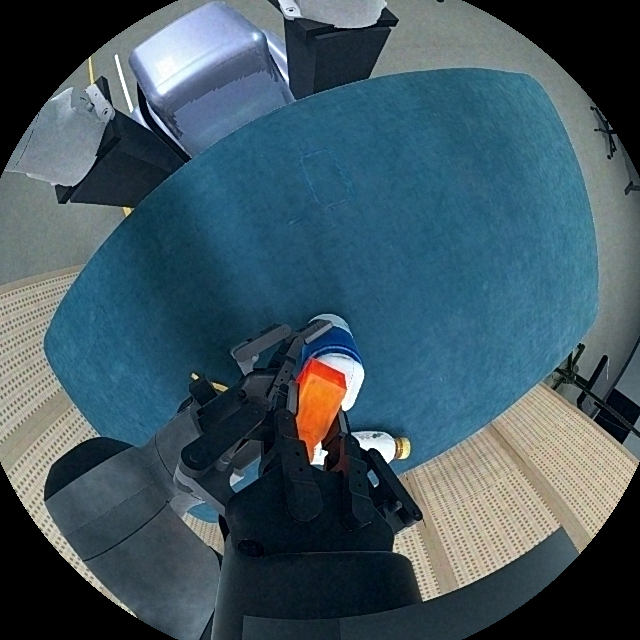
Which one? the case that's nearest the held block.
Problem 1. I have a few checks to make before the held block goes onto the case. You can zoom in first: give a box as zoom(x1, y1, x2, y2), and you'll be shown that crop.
zoom(240, 310, 390, 460)
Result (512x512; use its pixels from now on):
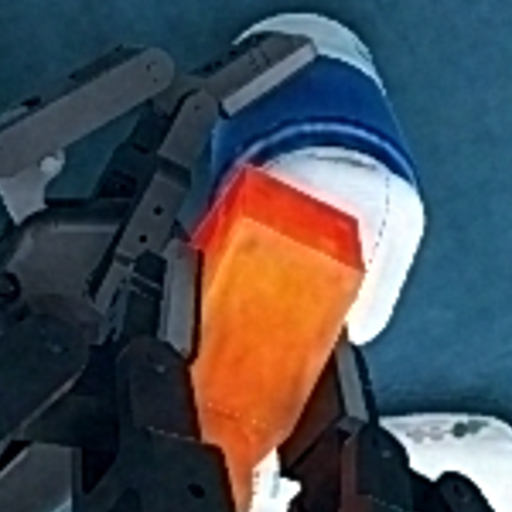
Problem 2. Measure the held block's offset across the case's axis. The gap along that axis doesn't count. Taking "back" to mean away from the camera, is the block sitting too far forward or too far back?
too far forward
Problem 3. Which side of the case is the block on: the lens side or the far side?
the lens side
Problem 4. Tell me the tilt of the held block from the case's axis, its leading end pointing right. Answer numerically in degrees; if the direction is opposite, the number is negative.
4
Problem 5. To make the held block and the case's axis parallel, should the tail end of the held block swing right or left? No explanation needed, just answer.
right
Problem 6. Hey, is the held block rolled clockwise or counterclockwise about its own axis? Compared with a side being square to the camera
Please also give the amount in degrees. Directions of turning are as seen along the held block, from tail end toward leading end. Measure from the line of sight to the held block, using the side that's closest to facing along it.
28° clockwise
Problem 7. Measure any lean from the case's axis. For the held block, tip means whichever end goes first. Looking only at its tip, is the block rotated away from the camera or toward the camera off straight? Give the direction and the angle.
Toward the camera, 5°
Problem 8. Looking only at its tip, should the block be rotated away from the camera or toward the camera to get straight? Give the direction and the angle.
Away from the camera, 5°
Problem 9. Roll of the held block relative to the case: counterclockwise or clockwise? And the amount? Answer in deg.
17° clockwise
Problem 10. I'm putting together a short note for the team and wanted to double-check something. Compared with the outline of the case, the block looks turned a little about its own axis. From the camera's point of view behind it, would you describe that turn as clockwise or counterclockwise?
Clockwise
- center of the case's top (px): (329, 278)
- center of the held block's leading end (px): (234, 281)
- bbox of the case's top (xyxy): [246, 199, 417, 347]
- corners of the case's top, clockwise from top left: (285, 199), (417, 222), (368, 347), (246, 330)
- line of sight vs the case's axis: 36°
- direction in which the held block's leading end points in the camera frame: [-0.01, -0.39, 0.92]
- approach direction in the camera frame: [-0.06, -0.31, 0.95]
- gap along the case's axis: 10.7 mm
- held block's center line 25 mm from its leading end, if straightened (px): (237, 348)
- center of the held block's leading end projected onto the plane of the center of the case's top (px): (233, 256)
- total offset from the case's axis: 25.6 mm
